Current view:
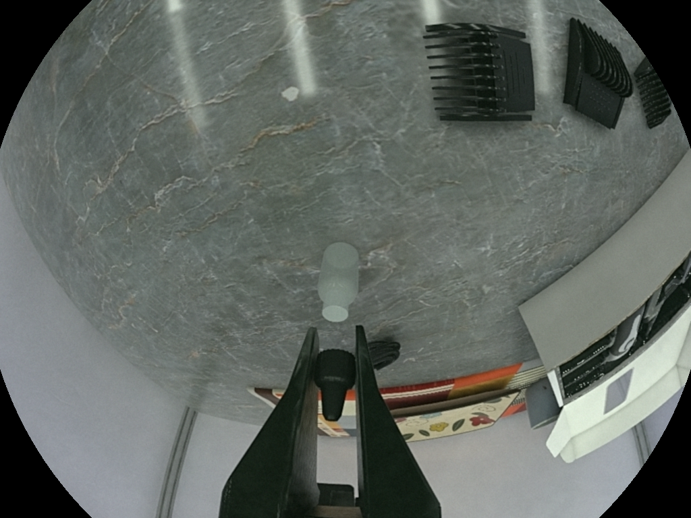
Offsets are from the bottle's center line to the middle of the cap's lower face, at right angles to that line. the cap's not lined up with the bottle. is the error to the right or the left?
to the right
